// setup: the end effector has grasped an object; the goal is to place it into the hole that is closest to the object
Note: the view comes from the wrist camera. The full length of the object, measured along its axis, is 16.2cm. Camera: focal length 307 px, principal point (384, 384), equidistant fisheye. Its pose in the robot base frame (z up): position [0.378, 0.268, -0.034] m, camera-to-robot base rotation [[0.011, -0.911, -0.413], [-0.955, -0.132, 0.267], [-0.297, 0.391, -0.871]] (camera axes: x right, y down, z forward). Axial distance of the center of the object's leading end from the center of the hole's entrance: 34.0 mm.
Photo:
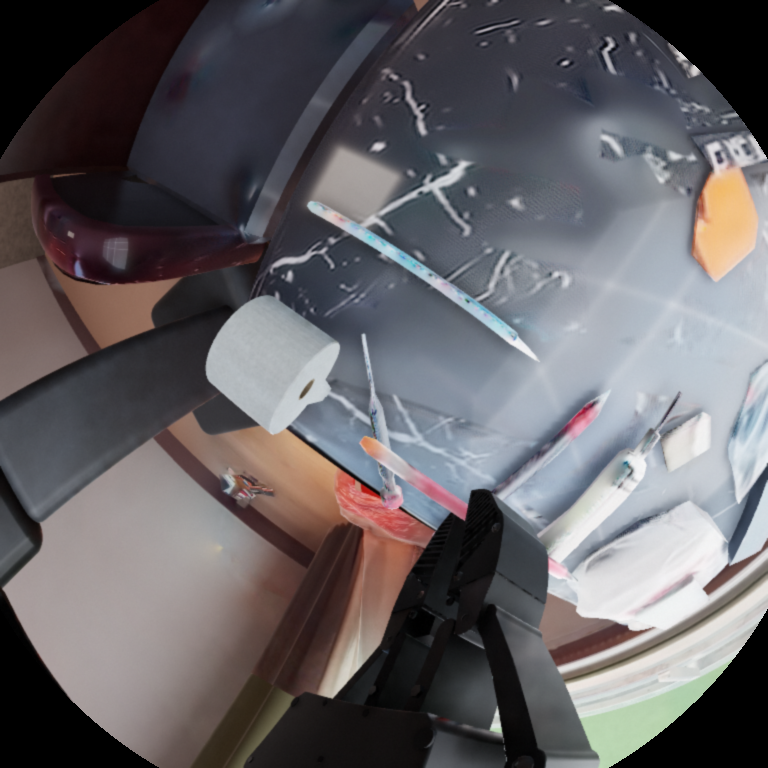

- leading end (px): (362, 439)
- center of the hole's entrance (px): (306, 389)
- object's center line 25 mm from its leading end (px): (406, 471)
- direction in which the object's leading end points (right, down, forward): [-0.80, -0.60, 0.01]
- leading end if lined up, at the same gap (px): (366, 433)
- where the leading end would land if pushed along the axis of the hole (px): (301, 395)

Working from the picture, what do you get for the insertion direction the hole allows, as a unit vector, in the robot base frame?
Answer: [0.51, 0.86, 0.00]

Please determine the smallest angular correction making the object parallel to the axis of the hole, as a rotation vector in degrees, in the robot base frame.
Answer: [0, 0, 1]

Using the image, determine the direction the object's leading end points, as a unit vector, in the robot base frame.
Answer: [0.53, 0.85, -0.01]

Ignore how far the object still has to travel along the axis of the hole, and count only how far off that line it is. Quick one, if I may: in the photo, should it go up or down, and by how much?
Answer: Up, 3.5 mm

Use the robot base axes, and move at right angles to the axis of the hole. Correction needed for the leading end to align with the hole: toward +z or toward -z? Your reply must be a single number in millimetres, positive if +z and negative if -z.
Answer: -3.5
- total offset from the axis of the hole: 3.9 mm
